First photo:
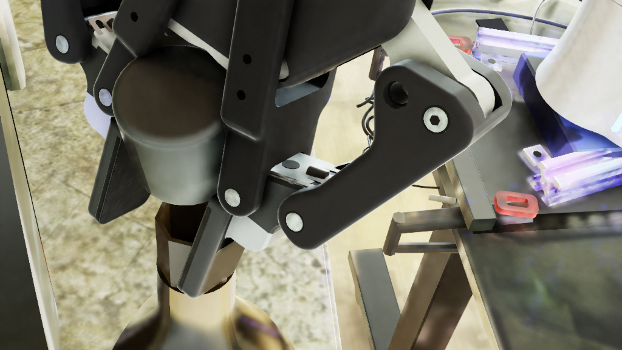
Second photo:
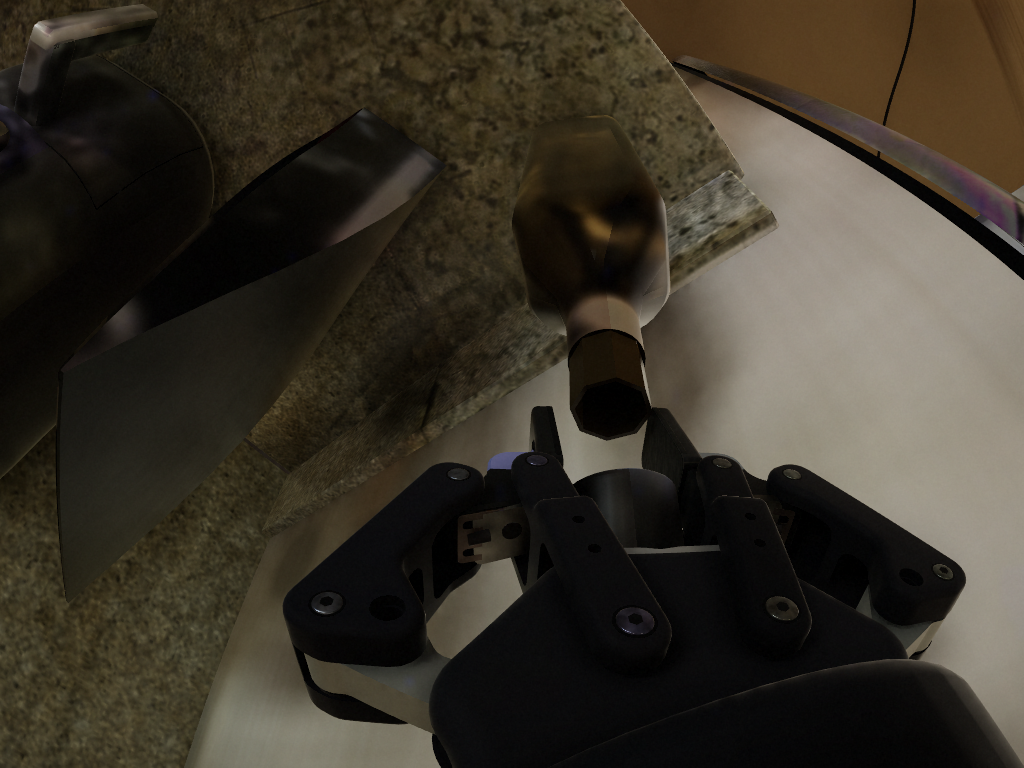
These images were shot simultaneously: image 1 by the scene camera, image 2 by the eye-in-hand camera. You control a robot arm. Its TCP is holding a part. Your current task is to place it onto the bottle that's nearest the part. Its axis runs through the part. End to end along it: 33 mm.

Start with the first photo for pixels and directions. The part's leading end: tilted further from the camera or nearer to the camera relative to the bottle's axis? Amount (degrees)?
12° further
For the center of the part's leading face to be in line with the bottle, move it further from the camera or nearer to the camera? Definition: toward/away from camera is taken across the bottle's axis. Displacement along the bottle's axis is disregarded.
further
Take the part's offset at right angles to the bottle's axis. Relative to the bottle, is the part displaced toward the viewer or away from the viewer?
Toward the viewer
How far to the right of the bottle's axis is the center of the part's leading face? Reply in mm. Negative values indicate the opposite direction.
-1.8
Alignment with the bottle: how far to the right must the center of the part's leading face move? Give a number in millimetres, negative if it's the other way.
1.8
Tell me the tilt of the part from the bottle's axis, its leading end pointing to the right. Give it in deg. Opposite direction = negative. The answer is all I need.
6
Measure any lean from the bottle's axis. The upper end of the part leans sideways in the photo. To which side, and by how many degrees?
Left, 6°
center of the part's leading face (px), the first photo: [189, 159]
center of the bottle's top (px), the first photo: [196, 215]
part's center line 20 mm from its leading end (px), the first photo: [180, 120]
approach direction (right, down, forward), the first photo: [-0.11, 0.66, 0.74]
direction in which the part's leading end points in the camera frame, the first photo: [-0.03, 0.49, 0.87]
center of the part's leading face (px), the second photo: [619, 493]
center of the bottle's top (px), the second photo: [611, 411]
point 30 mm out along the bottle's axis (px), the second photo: [618, 485]
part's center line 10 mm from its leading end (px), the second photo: [622, 527]
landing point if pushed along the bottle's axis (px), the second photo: [612, 419]
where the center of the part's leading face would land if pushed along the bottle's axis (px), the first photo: [190, 223]
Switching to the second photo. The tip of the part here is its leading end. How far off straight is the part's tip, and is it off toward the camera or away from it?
13°, toward the camera
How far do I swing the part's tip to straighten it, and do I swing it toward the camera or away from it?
13°, away from the camera
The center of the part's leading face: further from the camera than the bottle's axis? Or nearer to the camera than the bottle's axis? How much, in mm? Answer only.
3.7 mm further
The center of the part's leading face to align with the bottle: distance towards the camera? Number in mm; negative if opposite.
3.7
